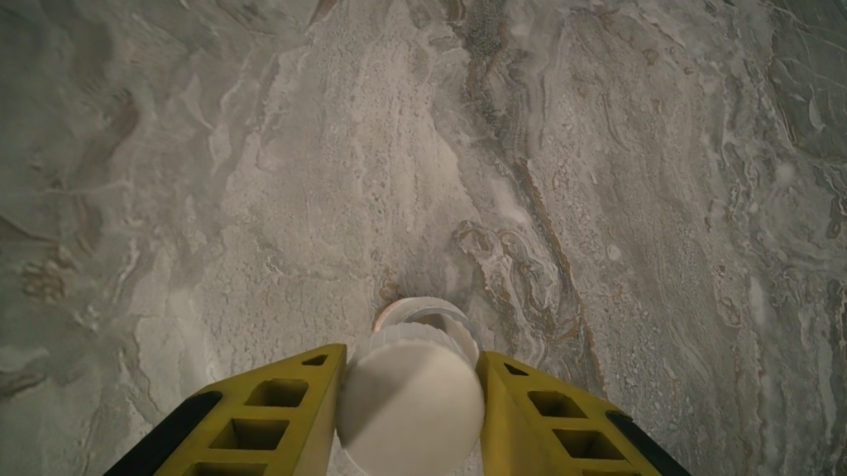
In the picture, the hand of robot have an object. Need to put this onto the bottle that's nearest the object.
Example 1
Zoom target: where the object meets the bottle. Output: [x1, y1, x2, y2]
[230, 176, 530, 476]
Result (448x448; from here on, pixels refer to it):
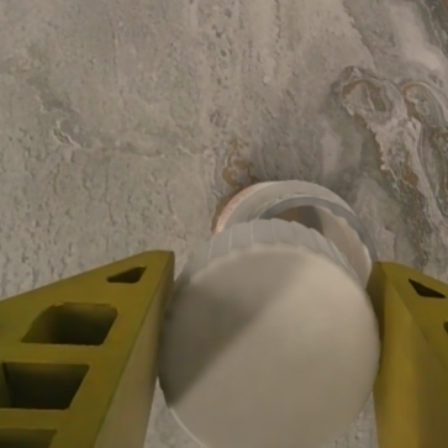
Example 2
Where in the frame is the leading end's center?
(267, 316)
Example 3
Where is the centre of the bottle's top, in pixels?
(308, 273)
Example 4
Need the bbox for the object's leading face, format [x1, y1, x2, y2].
[167, 218, 363, 414]
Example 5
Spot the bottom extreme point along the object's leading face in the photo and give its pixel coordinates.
(265, 414)
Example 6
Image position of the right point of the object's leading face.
(363, 314)
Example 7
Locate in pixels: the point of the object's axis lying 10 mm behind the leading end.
(269, 340)
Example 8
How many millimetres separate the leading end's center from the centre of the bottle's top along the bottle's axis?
Hard to tell when looking along the axis: probably 5 to 18 mm. A side view would settle it.
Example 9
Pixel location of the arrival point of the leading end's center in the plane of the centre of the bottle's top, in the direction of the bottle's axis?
(262, 304)
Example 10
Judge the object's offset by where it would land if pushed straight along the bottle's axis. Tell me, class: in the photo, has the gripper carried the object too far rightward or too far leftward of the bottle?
It has carried it too far leftward.
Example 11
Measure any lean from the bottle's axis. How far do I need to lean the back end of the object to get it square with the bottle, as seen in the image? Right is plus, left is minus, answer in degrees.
3°
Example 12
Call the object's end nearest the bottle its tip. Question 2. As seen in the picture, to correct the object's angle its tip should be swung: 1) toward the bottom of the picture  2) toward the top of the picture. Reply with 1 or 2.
1
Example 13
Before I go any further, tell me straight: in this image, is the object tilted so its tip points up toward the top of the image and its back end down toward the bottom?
Yes
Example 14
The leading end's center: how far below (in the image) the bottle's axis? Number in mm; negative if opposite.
6.7
